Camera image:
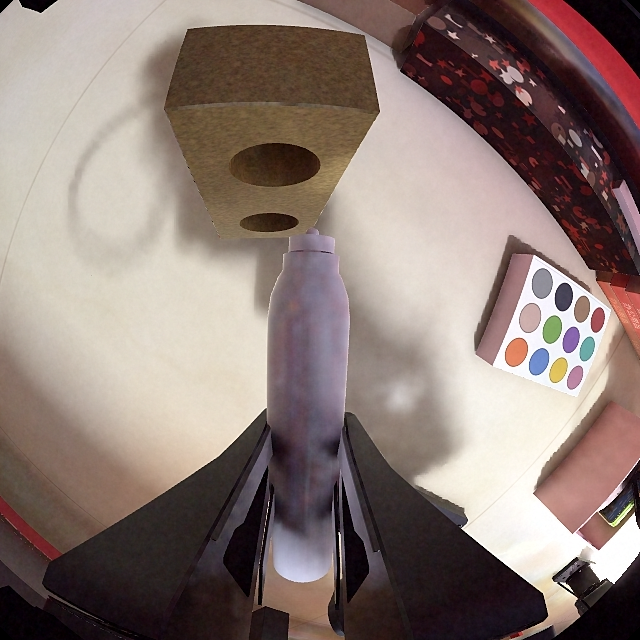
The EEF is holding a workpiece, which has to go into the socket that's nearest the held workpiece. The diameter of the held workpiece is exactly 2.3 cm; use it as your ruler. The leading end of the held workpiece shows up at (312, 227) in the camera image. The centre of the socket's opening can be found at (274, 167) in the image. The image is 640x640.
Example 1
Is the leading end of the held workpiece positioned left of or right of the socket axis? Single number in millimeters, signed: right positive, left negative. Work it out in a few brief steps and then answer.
Leading end at (312, 227), socket at (274, 167)
Gap along the axis ≈ 19.8 mm
Pushed straight in, it lands at (309, 166)
Its miss has a component of 35.5 px right
Scale that way ≈ 3.36 px/mm
Offset = 35.5 / 3.36 = 10.6 mm
Final answer: 10.6

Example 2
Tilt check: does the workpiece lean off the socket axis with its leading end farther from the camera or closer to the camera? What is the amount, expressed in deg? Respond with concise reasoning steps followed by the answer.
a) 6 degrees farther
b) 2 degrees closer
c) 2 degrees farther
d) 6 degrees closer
If it were straight, the workpiece would be seen about 72° from end-on
It's seen about 78° from end-on
Its back end leans 78 - 72 = 6° farther from the camera, so its leading end points closer to the camera
Final answer: d
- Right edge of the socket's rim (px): (320, 166)
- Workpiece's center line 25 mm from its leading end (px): (308, 316)
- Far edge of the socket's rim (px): (277, 186)
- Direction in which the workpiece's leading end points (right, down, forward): [0.04, -1.00, -0.09]
